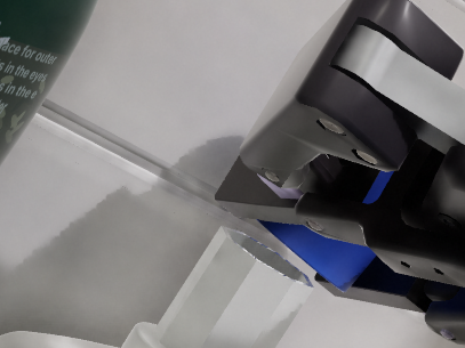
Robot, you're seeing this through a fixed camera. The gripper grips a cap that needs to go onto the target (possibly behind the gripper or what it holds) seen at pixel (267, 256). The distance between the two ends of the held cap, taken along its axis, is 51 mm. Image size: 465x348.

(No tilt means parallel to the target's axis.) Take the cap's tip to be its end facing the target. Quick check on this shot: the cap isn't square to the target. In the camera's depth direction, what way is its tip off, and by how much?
Toward the camera, 6.2°
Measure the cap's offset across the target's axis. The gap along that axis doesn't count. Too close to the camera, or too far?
Too far.
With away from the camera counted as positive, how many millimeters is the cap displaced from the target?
7.7 mm
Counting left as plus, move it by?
4.3 mm
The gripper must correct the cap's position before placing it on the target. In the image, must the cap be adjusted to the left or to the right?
To the left
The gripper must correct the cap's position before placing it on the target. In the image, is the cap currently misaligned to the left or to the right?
To the right
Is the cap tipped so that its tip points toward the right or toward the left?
Its tip points toward the left.
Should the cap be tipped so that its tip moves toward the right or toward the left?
Its tip should move toward the right.
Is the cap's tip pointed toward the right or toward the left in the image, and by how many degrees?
Toward the left, 7.2°
